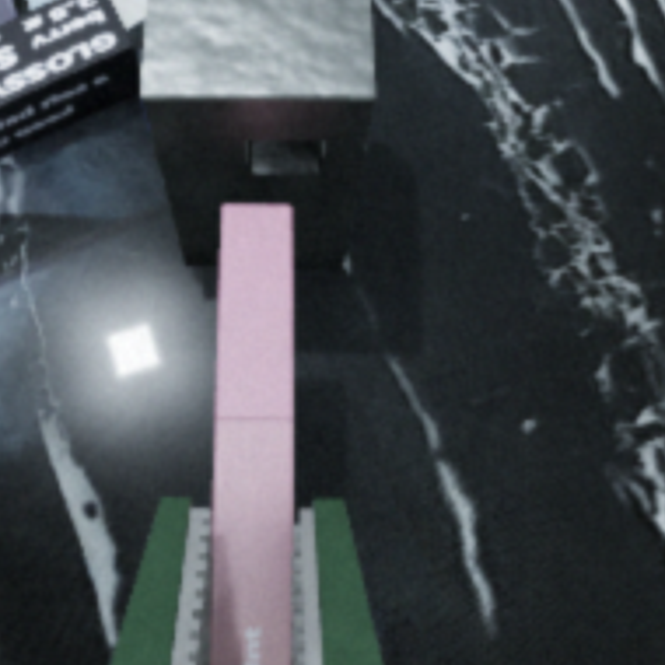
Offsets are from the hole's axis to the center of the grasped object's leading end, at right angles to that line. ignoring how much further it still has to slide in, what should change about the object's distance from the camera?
make it closer

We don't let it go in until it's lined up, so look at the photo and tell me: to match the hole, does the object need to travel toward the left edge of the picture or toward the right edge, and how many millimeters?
Toward the right edge, 5.4 mm

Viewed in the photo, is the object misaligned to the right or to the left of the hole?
Left

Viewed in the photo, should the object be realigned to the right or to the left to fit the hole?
Right

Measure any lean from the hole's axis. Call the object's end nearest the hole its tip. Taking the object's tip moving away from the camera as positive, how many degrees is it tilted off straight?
10°
